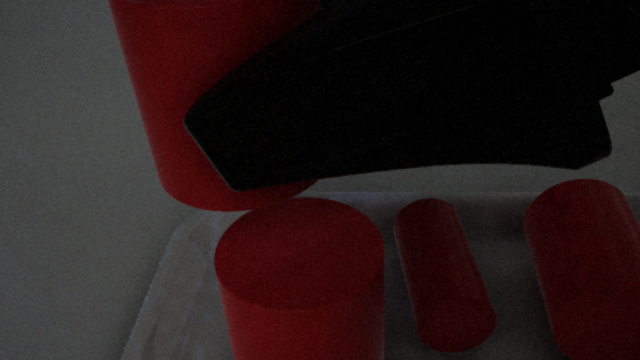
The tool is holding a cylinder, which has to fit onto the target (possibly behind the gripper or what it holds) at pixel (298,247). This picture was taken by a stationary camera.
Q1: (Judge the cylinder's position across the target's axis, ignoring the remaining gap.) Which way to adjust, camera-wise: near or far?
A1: Near.

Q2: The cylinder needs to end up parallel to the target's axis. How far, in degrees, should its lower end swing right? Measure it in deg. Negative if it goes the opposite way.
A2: -2

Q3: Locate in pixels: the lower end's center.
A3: x=246, y=157

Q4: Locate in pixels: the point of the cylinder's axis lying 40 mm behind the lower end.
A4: x=218, y=7

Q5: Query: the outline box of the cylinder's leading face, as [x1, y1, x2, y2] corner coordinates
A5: [158, 113, 333, 212]

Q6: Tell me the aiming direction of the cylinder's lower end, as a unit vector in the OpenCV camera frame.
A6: [0.09, 0.81, 0.58]

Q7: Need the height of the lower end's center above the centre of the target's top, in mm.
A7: 22 mm

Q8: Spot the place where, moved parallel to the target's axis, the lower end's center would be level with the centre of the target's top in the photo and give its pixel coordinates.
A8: x=256, y=225
